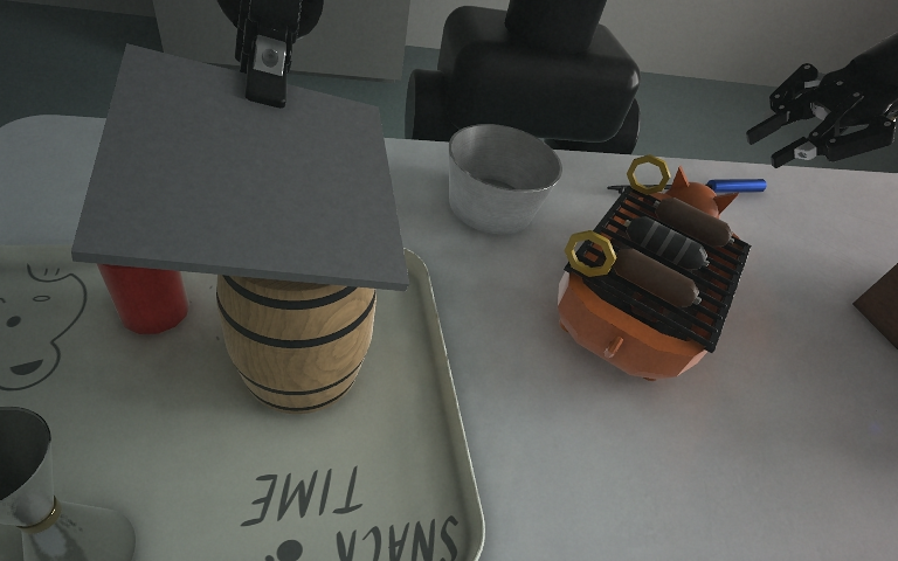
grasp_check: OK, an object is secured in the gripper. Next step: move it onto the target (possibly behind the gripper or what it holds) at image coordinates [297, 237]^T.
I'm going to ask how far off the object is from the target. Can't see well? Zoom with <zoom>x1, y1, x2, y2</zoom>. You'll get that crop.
<zoom>20, 0, 500, 480</zoom>
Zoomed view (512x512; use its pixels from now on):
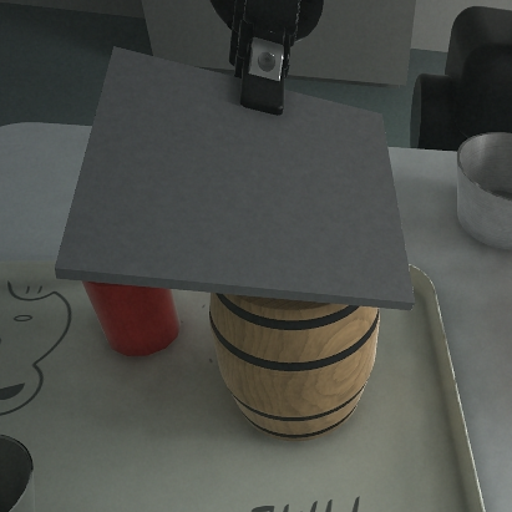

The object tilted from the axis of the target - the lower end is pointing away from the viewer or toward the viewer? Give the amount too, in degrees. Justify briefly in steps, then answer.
If it were straight, the object would be seen about 54° from end-on
It's seen about 47° from end-on
Its top leans 54 - 47 = 7° toward the viewer, so its lower end points away from the viewer
Final answer: 7 degrees away

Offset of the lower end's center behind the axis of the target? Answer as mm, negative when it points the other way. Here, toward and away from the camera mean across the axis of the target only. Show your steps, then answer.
Lower end at (258, 180), target at (295, 253)
Gap along the axis ≈ 27.8 mm
Pushed straight on, it lands at (262, 224)
Its miss has a component of 29.7 px away from the viewer
Scale that way ≈ 1.28 px/mm
Offset = 29.7 / 1.28 = 23.2 mm
Final answer: +23.2

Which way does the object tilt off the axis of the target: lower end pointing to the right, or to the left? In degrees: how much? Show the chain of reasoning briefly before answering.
Lower end at (258, 180)
10 mm back along its center line: (261, 165)
If it were straight, that would be at (256, 163)
The difference has a component of 4.8 px to the right
At about 2.21 px/mm, that's 4.8 / 2.21 = 2.2 mm
Its top leans asin(2.2 / 10) = 13° that way, so its lower end points to the left
Final answer: 13 degrees left

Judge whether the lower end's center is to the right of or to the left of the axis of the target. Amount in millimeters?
15.4 mm left

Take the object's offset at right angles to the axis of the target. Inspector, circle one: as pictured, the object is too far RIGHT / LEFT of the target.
Left

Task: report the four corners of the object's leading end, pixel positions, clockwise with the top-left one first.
(113, 57), (378, 122), (410, 310), (56, 278)

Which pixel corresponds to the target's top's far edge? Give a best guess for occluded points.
(291, 204)

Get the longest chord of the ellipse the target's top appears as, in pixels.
161

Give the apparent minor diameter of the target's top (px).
105

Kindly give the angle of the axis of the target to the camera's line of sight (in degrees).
47

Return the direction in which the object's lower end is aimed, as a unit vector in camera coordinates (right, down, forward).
[-0.41, 0.57, 0.71]
